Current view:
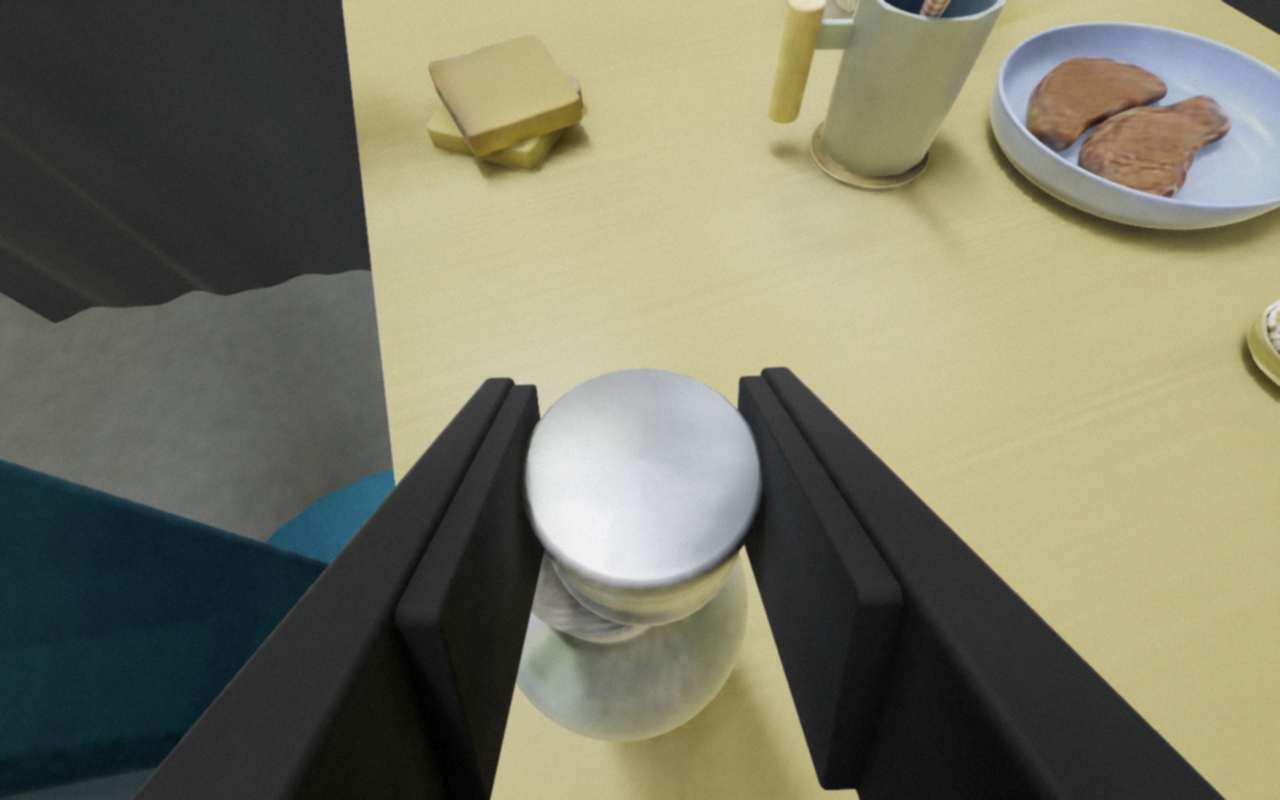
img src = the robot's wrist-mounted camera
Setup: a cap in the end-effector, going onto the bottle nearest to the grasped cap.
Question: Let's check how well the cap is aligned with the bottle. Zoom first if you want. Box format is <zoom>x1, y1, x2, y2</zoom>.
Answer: <zoom>440, 280, 900, 740</zoom>
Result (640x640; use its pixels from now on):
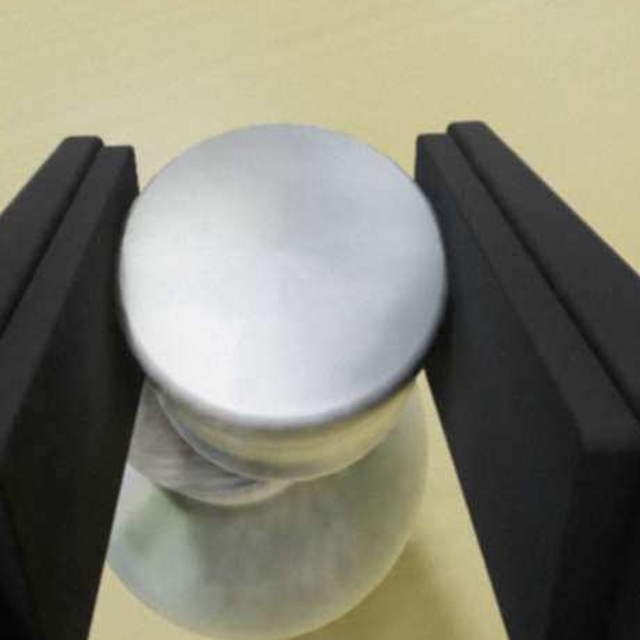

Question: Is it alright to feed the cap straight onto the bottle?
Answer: Not yet. Tilt the cap's back end 6° down in the image, pivoting on its lower end. Shift the cap 8 mm left and 2 mm down in the image. Then guide it straight on.
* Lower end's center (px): (283, 342)
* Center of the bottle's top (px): (215, 363)
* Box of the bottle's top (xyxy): [95, 249, 336, 496]
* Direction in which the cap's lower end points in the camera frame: [0.02, 0.55, 0.83]
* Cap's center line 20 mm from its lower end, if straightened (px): (276, 285)
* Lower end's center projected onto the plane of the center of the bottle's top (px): (283, 347)
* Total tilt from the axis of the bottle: 6°
